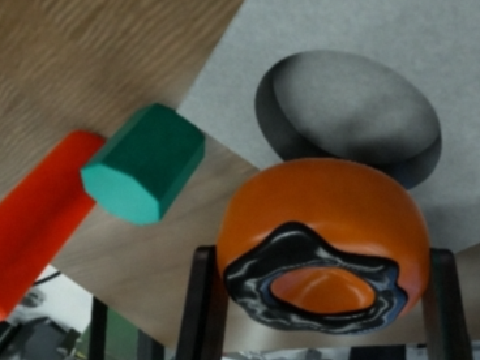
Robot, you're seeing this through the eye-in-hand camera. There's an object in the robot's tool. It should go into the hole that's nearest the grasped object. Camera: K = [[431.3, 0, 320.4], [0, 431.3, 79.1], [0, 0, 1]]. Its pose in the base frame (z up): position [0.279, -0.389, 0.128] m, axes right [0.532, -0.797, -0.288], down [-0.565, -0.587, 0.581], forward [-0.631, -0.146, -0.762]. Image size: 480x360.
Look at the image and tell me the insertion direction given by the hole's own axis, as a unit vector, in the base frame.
[0.00, 0.00, -1.00]
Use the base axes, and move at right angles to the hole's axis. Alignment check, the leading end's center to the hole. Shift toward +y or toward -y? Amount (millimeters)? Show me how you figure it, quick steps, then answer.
Move to the right ≈ -3.3 mm, along [0.38, -0.93, 0.00]
Move away from the viewer ≈ -16.2 mm, along [-0.93, -0.38, 0.00]
y: -3.3 × -0.93 + -16.2 × -0.38 = 9.2 mm
Answer: +y, 9.2 mm
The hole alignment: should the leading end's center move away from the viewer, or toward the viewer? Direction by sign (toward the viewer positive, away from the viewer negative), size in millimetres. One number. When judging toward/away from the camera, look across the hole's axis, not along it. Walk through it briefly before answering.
Leading end at (325, 213), hole at (343, 131)
Gap along the axis ≈ 20.2 mm
Pushed straight in, it lands at (341, 166)
Its miss has a component of 32.9 px away from the viewer
Scale that way ≈ 2.02 px/mm
Offset = 32.9 / 2.02 = 16.3 mm
Answer: 16.3
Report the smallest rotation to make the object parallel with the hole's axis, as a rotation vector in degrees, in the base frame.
[-13, -8, 0]
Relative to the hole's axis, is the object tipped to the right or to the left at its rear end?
right
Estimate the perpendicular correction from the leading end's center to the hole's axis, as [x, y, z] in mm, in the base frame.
[13.8, 9.1, 0.0]
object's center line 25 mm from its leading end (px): (323, 294)
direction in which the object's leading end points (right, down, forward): [0.03, -0.61, 0.79]
